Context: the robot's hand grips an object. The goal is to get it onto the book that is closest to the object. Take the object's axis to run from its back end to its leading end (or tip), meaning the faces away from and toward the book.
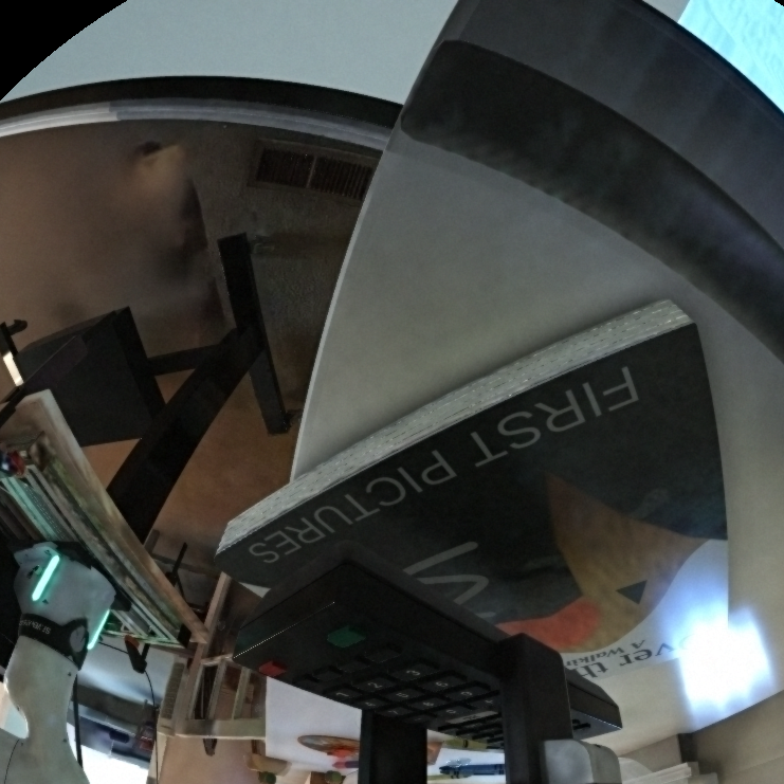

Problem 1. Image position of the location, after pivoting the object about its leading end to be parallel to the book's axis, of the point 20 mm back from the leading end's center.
(472, 718)

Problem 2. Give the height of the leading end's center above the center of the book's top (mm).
26.0 mm

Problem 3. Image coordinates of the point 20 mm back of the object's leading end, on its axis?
(473, 718)

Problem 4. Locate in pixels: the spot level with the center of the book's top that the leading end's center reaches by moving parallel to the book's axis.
(470, 584)

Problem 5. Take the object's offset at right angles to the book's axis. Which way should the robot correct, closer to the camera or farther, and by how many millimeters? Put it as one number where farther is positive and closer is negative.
+26.4 mm

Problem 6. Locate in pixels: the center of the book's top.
(526, 618)

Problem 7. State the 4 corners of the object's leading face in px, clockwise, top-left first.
(262, 592), (348, 530), (603, 685), (527, 708)

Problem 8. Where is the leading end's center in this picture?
(471, 655)

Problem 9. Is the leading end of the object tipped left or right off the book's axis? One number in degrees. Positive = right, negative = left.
-0.8

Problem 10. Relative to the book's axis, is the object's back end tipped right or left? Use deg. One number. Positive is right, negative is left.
0.8

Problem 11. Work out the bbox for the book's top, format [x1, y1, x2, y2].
[204, 320, 728, 709]

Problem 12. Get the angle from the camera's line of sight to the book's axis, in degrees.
61.6°

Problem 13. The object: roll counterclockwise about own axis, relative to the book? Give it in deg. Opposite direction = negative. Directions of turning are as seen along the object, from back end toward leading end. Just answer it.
9.0

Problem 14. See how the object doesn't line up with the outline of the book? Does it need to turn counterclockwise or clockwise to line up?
clockwise

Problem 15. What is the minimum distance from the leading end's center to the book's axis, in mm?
32.6 mm
